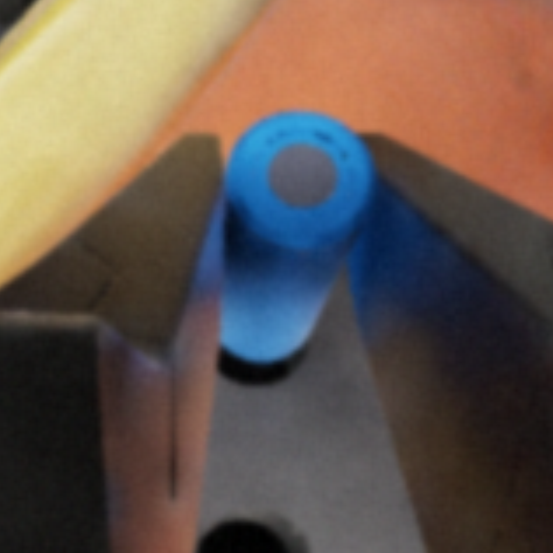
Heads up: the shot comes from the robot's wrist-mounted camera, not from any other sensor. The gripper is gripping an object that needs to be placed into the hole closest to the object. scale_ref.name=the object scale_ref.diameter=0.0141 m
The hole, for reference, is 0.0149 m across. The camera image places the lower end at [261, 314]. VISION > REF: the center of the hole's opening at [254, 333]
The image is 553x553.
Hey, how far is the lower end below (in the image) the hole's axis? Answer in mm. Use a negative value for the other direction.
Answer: -2.8
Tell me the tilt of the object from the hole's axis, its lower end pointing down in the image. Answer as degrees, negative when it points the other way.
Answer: 0.1
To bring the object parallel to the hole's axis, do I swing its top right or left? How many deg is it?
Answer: left, 0.3°
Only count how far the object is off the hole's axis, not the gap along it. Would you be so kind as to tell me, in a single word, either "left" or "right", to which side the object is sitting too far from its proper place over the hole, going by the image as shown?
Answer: right
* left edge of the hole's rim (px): [199, 332]
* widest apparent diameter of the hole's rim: 110 px
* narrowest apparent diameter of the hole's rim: 103 px
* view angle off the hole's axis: 14.3°
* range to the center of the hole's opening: 13.8 cm
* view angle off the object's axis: 15.6°
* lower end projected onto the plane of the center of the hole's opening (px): [261, 314]
